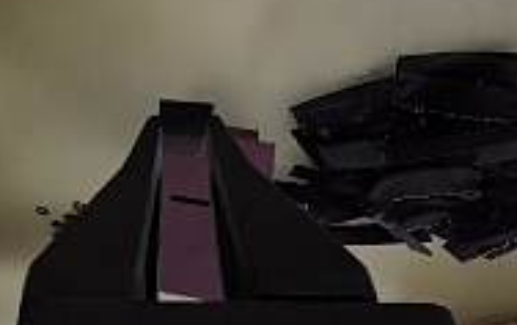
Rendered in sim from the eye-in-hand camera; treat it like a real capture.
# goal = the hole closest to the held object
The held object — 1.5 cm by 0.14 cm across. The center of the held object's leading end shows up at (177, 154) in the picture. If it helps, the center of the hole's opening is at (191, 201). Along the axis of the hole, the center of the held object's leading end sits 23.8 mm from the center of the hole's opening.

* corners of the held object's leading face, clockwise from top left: (156, 151), (197, 154), (197, 158), (156, 154)
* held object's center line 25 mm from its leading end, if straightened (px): (180, 137)
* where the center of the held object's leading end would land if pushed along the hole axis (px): (174, 167)

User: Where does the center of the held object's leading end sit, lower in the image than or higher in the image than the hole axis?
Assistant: higher

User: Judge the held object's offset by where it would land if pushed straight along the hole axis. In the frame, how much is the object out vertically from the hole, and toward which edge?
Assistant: 13 mm, toward the top edge

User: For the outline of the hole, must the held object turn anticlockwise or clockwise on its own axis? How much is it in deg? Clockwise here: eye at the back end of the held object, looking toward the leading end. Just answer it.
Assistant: clockwise, 4 degrees

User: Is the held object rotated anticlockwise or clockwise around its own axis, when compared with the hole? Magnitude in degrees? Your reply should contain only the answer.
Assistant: anticlockwise, 4 degrees
